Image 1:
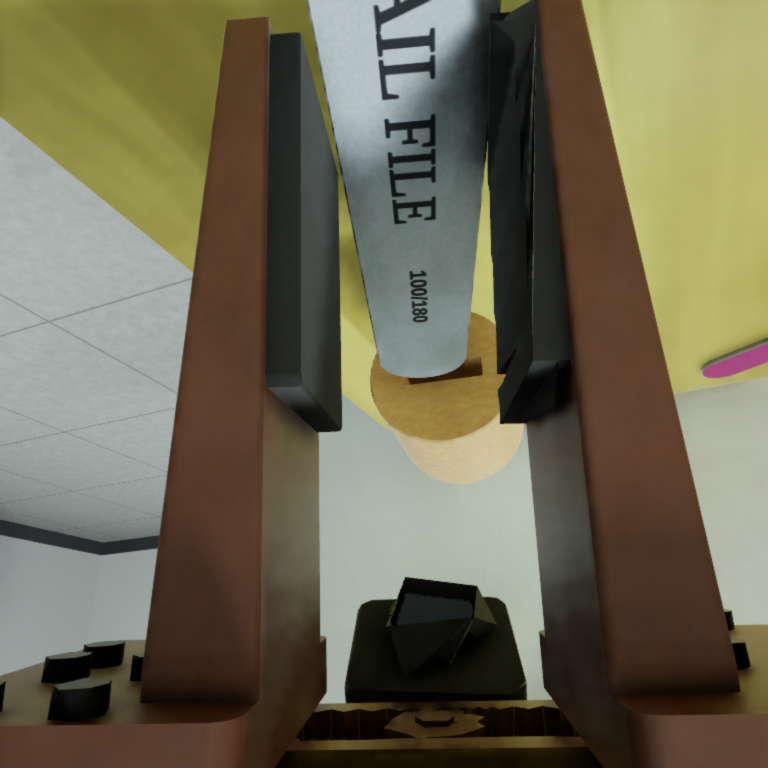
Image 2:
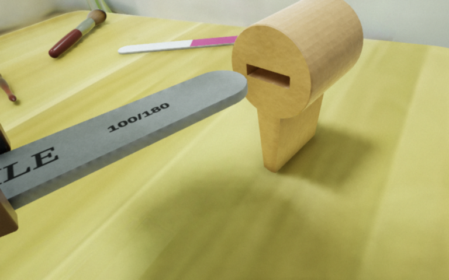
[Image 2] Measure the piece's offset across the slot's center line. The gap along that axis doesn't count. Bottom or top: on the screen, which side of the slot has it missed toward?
top

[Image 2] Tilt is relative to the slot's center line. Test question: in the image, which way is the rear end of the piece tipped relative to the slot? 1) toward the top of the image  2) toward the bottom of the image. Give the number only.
1

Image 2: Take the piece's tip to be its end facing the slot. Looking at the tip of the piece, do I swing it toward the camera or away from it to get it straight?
Away

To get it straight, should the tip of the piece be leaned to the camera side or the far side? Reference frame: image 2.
Lean it 6° to the far side.

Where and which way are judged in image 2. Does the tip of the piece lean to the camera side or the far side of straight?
It leans to the camera side, by 6°.

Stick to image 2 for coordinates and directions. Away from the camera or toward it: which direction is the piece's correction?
Away from the camera.
